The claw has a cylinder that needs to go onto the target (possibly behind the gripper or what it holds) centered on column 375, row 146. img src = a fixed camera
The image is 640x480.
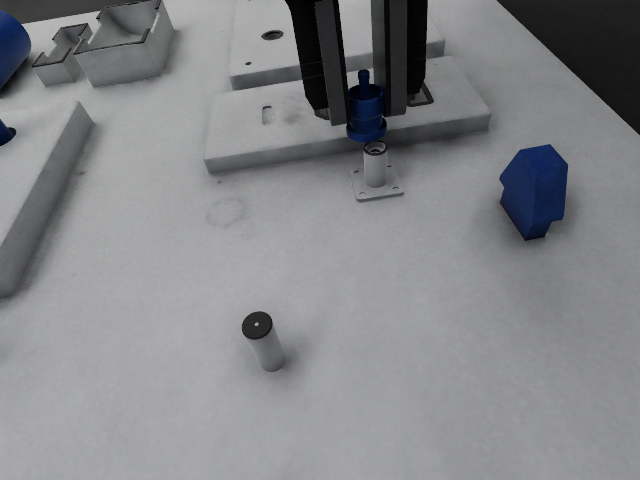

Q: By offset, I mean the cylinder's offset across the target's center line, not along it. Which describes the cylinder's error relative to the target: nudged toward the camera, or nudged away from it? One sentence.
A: It's nudged away from the camera.
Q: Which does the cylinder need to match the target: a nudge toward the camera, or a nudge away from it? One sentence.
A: It needs a nudge toward the camera.
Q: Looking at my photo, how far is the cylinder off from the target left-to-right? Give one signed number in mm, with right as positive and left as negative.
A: -2.9 mm
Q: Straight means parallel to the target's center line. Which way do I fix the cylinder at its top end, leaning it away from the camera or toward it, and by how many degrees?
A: Toward the camera, 4°
